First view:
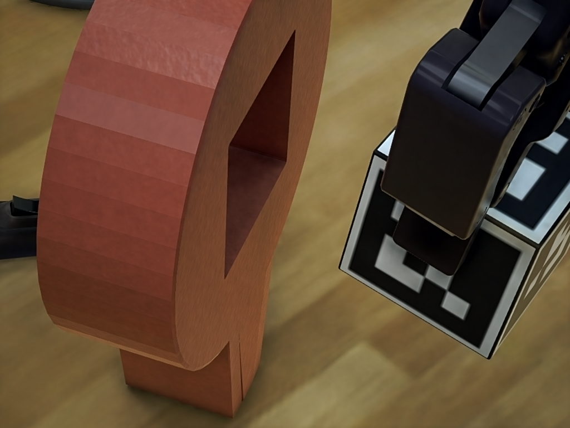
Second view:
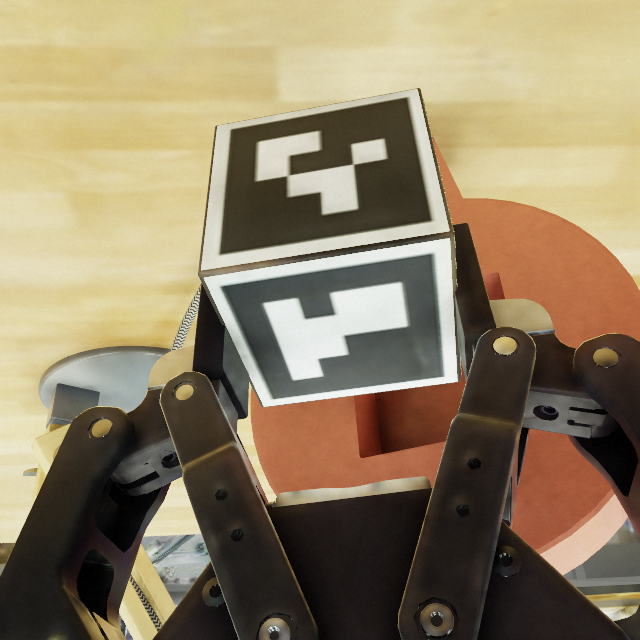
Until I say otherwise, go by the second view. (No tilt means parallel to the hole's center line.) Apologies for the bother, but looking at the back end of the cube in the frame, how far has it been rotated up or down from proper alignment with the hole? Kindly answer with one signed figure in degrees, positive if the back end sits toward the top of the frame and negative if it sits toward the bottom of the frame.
+8°

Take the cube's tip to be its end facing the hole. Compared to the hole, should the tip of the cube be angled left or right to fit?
Right.

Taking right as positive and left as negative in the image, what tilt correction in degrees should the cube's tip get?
12°

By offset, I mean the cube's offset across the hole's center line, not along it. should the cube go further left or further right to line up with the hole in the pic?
further right

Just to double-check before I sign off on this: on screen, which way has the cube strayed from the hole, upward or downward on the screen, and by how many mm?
Downward, 2.1 mm

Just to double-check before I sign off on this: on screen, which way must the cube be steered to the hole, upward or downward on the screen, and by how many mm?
Upward, 2.1 mm

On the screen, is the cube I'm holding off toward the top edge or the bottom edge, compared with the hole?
bottom
